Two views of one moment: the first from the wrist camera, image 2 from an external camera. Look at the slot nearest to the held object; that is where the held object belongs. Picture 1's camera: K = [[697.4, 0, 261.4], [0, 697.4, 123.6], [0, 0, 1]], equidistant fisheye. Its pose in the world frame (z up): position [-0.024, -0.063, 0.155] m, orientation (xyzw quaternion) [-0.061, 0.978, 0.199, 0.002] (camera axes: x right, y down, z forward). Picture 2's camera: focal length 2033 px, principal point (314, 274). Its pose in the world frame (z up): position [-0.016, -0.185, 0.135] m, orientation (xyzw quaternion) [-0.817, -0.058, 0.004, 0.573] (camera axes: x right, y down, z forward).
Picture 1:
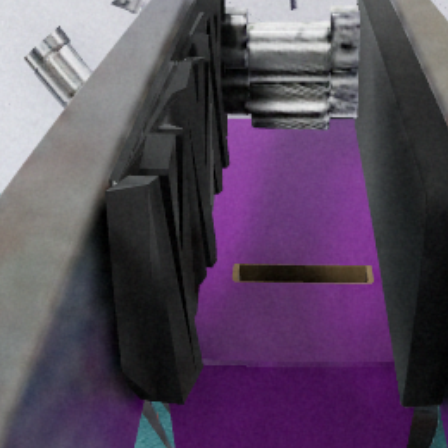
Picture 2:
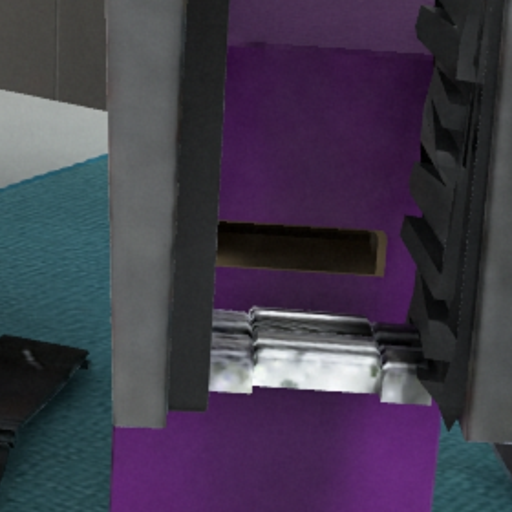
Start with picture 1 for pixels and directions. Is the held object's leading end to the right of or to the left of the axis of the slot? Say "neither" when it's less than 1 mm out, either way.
left
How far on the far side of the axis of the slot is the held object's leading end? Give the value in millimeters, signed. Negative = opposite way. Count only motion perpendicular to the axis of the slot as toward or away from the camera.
-2.0
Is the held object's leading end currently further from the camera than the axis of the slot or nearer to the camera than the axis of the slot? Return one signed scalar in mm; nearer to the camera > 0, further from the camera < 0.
+2.0
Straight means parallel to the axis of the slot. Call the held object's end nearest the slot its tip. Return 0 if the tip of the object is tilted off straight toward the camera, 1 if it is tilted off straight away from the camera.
1
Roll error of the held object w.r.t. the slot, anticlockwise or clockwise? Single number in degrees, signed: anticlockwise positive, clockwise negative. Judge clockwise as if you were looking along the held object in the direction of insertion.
-1
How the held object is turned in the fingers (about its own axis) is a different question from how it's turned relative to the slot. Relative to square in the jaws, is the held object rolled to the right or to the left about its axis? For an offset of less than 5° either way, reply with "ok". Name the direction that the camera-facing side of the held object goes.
ok
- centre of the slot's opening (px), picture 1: (302, 273)
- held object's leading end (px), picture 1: (290, 126)
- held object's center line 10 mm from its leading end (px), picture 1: (289, 54)
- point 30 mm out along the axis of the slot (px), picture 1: (307, 77)
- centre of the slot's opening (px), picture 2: (278, 247)
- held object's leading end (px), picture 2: (307, 322)
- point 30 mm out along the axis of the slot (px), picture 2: (281, 371)
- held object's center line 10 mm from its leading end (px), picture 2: (313, 357)
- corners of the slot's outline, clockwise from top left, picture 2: (179, 219), (379, 232), (375, 274), (177, 261)
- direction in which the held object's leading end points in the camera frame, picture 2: [-0.05, -0.25, 0.97]
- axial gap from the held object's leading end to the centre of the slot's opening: 24.0 mm
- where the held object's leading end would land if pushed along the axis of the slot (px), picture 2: (301, 228)
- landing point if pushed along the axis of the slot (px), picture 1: (288, 281)
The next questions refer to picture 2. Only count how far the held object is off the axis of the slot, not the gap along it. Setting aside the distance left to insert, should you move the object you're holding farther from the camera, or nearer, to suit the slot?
Farther
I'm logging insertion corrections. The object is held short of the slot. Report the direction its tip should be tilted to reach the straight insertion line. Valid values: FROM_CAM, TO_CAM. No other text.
TO_CAM
